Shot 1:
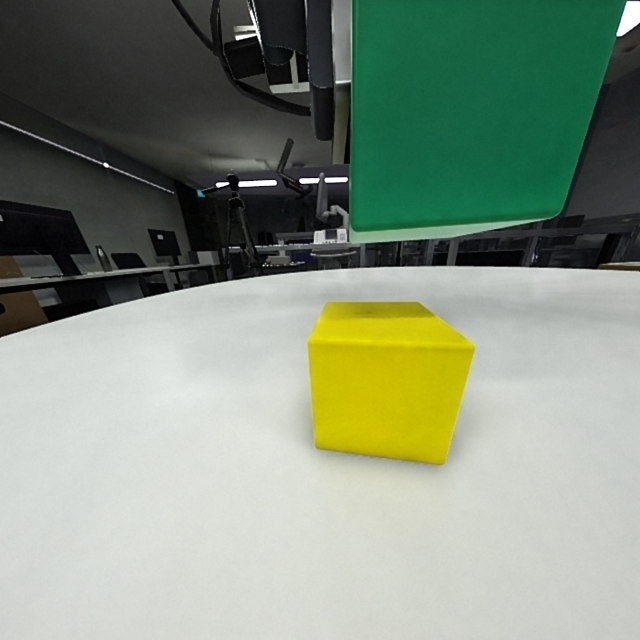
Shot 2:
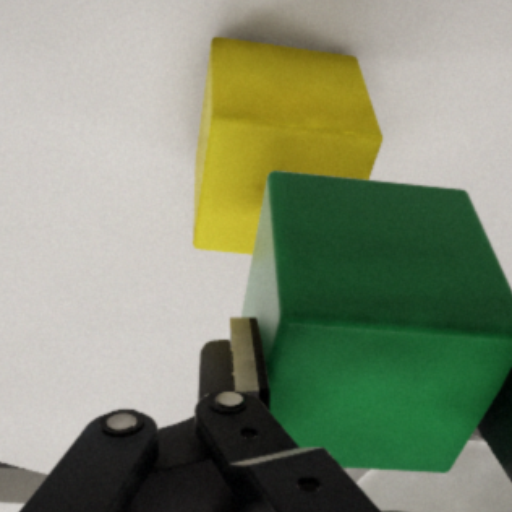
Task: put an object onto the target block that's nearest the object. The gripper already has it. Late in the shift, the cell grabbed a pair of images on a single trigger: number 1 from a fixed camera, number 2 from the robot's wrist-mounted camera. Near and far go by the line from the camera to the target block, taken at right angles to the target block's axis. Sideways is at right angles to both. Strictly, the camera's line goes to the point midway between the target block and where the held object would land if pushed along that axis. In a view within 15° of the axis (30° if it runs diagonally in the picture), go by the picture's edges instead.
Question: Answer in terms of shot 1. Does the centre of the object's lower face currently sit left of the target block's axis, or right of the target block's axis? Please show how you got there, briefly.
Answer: Leading end at (416, 235), target block at (376, 315)
Gap along the axis ≈ 30.1 mm
Pushed straight on, it lands at (407, 311)
Its miss has a component of 30.5 px right
Scale that way ≈ 2.51 px/mm
Offset = 30.5 / 2.51 = 12.2 mm
So: Right

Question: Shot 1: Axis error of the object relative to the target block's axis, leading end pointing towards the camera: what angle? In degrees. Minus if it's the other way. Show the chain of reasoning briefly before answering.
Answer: Leading end at (416, 235)
30 mm back along its center line: (426, 136)
If it were straight, that would be at (428, 135)
The difference has a component of 1.0 px away from the camera
At about 1.68 px/mm, that's 1.0 / 1.68 = 0.6 mm
Its rear end leans asin(0.6 / 30) = 1° that way, so its leading end points towards the camera
So: 1

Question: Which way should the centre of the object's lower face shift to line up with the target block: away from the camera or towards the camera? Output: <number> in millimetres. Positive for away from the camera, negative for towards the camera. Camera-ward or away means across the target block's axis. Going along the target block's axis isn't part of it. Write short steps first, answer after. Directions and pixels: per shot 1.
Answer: Shot 1: leading end at (416, 235), target block at (376, 315)
Shot 2: leading end at (345, 255), target block at (282, 198)
Let g be the gap along the axis, d the offset away from shot 1's camera, and s the offset to the right in shot 1
s ≈ 12.2 mm
In shot 1 it looks 31.0 mm out along the axis: 0.95 g + 0.31 d - 0.02 s = 31.0
In shot 2 it looks 17.1 mm out along the axis: 0.61 g - 0.69 d + 0.39 s = 17.1
Solving: g = 30.1 mm, d = 8.7 mm
So: -8.7

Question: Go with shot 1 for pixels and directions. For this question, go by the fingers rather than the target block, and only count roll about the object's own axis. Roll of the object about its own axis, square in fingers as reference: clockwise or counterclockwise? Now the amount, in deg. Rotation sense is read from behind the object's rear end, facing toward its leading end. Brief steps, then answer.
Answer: Across its leading end, its midline runs from (350, 240) to (489, 230)
Square in the fingers, that would run from (350, 239) to (483, 231)
So it's rolled about 7° clockwise
So: Clockwise, 7°

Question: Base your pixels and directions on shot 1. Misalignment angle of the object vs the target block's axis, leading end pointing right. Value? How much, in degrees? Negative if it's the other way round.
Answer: 1

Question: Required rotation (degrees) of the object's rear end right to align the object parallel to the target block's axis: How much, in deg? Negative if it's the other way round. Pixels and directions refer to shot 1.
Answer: 1

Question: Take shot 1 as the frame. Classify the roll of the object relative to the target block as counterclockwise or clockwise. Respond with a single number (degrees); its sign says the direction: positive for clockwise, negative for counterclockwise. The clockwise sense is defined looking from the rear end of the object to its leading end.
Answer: -1

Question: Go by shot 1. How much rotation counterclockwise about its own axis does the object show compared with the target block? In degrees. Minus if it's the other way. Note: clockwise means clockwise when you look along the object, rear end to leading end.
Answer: 1

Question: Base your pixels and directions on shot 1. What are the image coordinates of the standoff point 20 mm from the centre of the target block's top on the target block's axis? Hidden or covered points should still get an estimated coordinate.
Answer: (379, 265)

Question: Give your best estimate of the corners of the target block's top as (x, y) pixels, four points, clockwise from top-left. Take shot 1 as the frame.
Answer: (325, 301), (419, 300), (480, 344), (305, 339)

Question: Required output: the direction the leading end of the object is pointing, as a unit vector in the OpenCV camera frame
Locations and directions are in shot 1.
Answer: [0.05, 0.95, 0.31]

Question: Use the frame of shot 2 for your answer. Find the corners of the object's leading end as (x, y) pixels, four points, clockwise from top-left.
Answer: (268, 166), (468, 187), (408, 326), (240, 313)

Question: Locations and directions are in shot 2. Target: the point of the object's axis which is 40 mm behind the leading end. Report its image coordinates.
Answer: (370, 372)

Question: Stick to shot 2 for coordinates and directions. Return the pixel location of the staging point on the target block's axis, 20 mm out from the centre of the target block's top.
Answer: (287, 241)

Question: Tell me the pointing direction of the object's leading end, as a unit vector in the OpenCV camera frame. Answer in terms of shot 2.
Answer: [-0.03, -0.69, 0.73]

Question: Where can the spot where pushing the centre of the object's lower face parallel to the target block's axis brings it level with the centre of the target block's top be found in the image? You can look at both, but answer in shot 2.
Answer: (331, 187)
